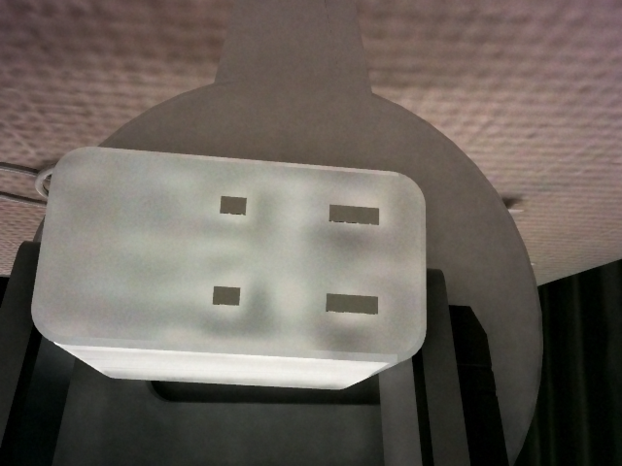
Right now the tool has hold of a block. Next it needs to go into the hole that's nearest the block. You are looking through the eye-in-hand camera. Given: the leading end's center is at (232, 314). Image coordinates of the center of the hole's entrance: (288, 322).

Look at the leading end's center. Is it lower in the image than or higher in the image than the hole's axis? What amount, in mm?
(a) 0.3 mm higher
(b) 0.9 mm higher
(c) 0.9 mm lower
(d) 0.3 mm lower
b

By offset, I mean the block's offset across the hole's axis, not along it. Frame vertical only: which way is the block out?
Toward the top

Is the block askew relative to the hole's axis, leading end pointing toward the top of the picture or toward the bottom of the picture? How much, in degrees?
5 deg down

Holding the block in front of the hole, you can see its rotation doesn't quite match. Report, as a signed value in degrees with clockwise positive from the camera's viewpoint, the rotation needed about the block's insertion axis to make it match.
-2 degrees

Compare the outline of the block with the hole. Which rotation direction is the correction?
Counterclockwise

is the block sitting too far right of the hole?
no

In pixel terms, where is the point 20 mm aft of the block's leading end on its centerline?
(234, 294)

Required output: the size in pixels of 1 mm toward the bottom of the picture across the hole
4.8

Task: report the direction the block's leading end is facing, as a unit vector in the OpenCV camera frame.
[-0.12, 0.28, 0.95]

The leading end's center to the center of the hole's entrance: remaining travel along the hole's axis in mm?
Can't tell exactly when looking along the axis: probably 1 to 17 mm. A look from the side would help.

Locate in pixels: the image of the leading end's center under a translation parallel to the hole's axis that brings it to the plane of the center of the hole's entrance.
(232, 317)

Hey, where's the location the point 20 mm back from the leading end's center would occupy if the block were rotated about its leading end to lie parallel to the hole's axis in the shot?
(233, 304)
